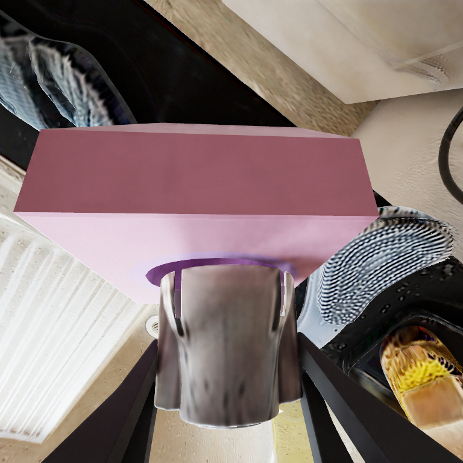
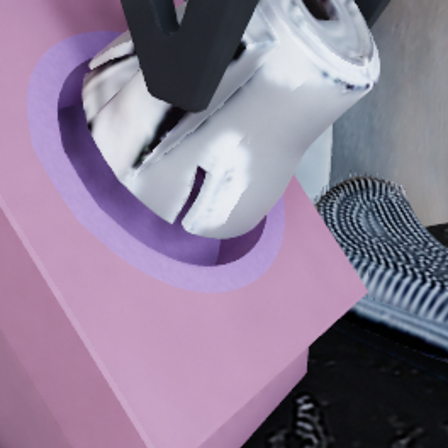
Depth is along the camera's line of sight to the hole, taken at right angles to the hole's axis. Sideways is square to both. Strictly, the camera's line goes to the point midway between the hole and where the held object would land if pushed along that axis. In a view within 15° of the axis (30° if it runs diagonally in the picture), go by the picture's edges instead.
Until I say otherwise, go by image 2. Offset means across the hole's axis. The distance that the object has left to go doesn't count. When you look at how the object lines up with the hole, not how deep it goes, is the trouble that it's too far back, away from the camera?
Yes
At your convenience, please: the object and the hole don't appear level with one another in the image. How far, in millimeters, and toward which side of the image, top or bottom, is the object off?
Toward the top, 1 mm
